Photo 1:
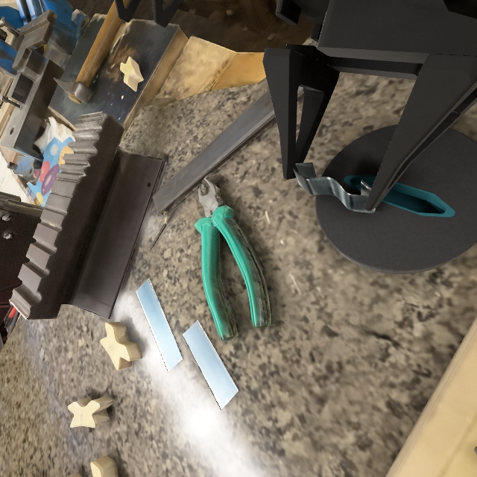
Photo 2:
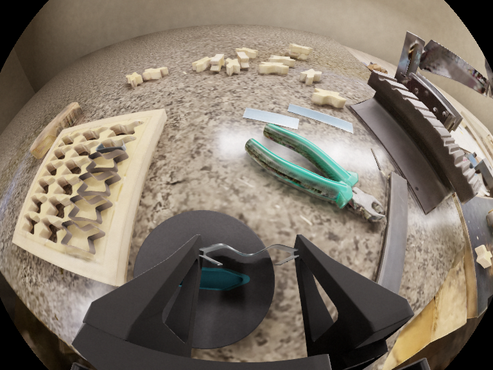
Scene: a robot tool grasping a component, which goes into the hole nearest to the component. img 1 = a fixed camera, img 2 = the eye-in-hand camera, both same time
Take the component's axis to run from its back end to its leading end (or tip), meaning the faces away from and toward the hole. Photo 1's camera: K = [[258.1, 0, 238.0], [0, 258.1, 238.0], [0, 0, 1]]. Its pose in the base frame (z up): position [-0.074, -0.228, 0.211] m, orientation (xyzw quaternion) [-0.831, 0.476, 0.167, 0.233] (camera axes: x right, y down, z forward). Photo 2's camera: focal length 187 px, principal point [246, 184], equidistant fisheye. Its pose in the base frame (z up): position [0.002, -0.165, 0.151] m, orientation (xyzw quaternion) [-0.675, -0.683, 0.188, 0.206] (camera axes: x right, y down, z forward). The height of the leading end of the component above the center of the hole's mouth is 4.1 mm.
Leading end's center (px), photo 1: [334, 194]
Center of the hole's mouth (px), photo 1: [393, 193]
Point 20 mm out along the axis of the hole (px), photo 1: [393, 181]
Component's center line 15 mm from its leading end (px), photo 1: [332, 184]
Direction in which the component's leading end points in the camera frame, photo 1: [0.40, 0.34, 0.85]
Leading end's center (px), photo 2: [248, 256]
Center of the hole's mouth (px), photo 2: [198, 277]
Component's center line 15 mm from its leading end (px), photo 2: [248, 255]
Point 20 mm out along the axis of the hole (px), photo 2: [191, 275]
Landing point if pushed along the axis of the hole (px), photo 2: [248, 257]
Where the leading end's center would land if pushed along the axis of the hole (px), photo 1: [335, 196]
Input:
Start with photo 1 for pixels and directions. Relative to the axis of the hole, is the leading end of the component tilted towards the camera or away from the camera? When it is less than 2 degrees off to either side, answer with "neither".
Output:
Towards
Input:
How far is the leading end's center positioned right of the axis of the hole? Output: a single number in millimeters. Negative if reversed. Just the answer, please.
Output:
-36.9
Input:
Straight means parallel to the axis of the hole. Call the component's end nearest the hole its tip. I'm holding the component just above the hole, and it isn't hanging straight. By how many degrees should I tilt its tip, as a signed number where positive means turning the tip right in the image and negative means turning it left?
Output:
7°
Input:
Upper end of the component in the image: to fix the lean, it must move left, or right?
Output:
left
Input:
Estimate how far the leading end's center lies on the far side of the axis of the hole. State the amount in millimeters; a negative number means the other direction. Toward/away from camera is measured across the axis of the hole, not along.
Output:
9.8
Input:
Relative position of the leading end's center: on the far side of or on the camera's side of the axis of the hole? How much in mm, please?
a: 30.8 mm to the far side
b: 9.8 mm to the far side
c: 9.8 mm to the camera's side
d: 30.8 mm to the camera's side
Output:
b
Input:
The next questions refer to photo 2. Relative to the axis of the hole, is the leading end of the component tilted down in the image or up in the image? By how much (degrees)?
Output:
8 degrees up
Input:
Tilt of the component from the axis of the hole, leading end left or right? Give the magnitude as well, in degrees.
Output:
2 degrees right
